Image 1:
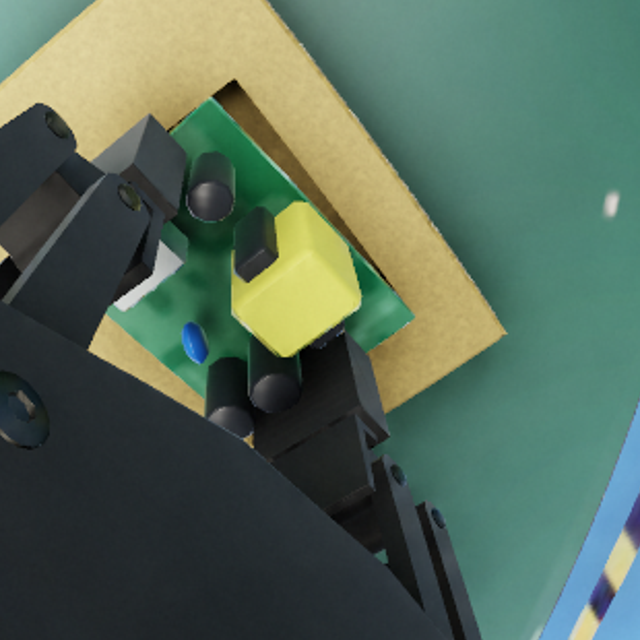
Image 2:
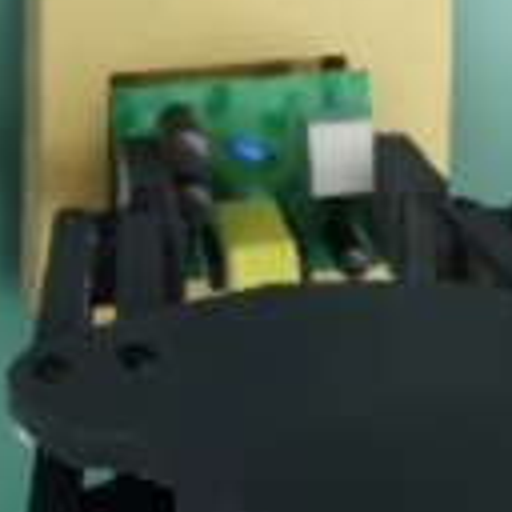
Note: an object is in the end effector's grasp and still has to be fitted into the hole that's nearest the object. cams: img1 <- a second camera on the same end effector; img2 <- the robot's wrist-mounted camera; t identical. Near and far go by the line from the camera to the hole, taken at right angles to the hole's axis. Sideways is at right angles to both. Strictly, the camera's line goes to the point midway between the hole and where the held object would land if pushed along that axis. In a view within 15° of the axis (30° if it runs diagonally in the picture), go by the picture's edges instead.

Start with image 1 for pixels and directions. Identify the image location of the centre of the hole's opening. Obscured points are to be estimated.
(237, 265)
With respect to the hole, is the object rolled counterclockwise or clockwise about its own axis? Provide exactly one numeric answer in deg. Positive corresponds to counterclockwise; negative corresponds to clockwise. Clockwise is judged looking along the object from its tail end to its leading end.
3.8
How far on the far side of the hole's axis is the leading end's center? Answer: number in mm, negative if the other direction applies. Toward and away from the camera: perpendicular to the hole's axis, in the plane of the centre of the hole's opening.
1
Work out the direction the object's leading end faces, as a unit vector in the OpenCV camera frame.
[0.03, -0.41, 0.91]
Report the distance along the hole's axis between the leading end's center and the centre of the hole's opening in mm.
8 mm
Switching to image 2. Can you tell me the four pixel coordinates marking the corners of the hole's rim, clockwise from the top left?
(109, 73), (347, 54), (343, 238), (106, 267)
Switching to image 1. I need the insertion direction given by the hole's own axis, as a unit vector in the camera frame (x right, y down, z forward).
[0.12, -0.23, 0.97]
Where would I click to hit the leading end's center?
(231, 283)
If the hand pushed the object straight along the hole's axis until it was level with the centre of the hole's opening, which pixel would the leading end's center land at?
(235, 268)
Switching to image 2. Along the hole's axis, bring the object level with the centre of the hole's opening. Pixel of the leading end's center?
(229, 156)
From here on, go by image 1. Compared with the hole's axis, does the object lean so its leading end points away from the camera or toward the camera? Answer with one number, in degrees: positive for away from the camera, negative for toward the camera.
-9.1
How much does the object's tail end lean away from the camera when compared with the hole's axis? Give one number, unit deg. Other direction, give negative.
9.1
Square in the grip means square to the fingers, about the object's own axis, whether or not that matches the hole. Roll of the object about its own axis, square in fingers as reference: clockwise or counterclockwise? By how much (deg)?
2.9° counterclockwise
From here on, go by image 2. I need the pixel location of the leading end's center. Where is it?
(244, 175)
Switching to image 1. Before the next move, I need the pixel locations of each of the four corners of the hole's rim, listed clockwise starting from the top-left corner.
(61, 214), (234, 77), (413, 315), (239, 428)
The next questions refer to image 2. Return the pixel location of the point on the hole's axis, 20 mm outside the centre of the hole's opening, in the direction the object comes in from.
(274, 212)
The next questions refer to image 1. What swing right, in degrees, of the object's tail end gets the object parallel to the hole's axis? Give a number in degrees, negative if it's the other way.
-7.7
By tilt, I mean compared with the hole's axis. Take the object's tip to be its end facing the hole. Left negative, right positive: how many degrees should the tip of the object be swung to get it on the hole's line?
7.7°
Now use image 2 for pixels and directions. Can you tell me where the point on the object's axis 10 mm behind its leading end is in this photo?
(256, 200)
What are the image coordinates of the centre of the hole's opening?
(229, 158)
